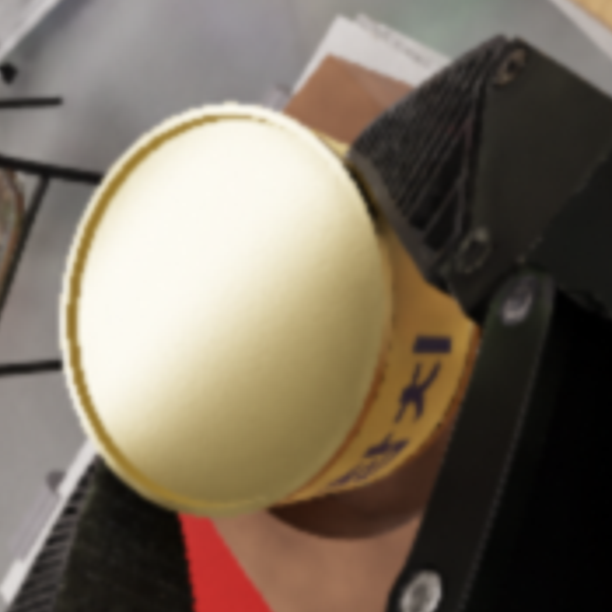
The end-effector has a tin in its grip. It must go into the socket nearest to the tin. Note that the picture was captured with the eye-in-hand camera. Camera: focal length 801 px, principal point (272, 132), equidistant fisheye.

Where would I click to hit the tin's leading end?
(317, 320)
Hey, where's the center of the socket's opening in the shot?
(323, 386)
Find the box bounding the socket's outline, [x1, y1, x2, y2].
[200, 226, 474, 539]
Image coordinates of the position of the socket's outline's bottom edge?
(353, 540)
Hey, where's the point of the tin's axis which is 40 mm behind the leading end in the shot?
(196, 308)
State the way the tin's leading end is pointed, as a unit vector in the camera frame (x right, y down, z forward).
[0.58, 0.24, 0.78]
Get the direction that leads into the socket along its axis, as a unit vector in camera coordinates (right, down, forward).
[0.59, 0.12, 0.80]
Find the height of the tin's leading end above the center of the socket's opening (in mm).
11.7 mm
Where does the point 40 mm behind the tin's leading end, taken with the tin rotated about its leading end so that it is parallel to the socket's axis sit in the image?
(193, 334)
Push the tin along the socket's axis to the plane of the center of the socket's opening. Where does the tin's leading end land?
(345, 316)
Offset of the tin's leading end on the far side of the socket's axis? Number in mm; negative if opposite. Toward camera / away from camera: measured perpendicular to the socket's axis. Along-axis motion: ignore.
-9.6
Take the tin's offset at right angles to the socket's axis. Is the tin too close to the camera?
Yes.
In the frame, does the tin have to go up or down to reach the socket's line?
It has to go down in the frame.
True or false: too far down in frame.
False
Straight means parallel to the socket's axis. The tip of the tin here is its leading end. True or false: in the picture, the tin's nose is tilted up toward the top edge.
False
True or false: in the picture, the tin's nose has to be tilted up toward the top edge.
True
